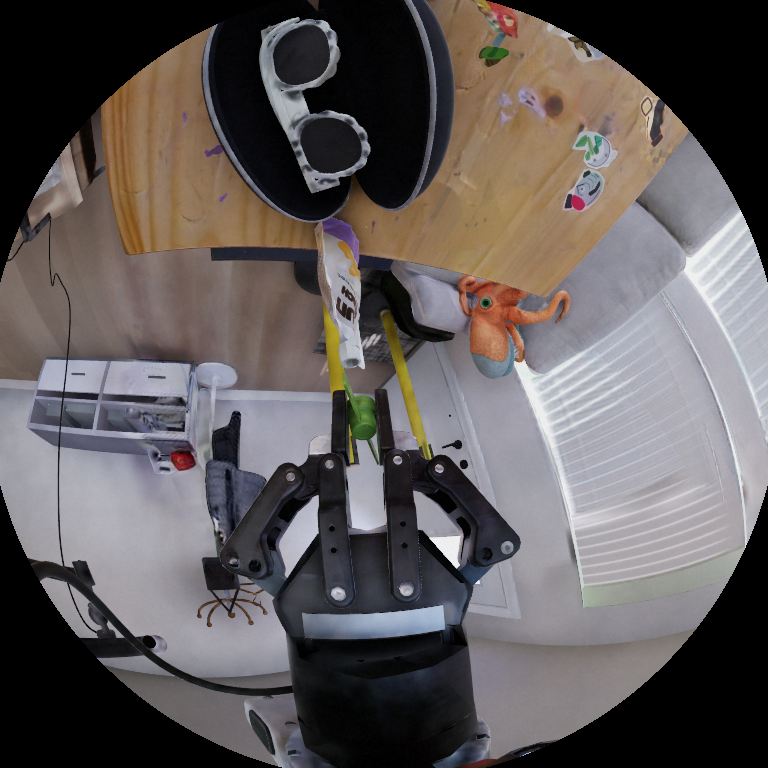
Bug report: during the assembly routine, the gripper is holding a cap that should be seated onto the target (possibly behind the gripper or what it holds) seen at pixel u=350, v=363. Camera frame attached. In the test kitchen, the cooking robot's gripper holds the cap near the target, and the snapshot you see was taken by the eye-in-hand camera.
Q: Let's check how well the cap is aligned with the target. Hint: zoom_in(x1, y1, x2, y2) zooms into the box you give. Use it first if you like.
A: zoom_in(280, 300, 430, 450)
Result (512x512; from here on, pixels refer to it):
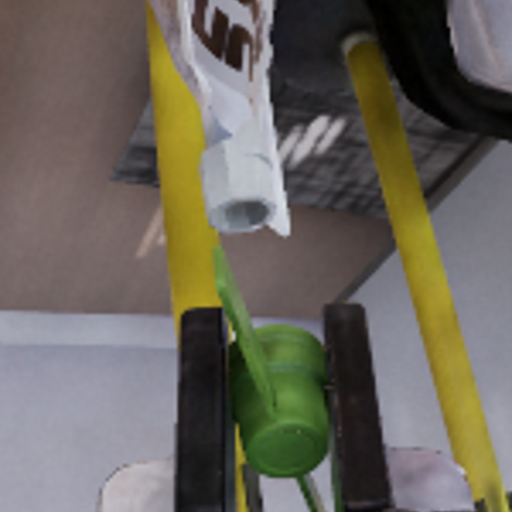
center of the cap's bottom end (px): (273, 364)
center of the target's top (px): (242, 215)
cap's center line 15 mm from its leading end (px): (284, 429)
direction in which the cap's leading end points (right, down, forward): [-0.18, -0.61, 0.77]
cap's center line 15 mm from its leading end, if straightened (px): (290, 449)
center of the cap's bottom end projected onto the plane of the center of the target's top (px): (247, 228)

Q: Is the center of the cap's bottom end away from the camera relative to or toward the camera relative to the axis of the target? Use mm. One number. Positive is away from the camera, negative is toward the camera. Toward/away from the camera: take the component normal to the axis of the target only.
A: +4.7

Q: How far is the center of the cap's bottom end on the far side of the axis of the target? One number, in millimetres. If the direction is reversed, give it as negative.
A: +4.7

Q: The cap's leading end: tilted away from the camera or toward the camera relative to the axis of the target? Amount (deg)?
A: 25° away
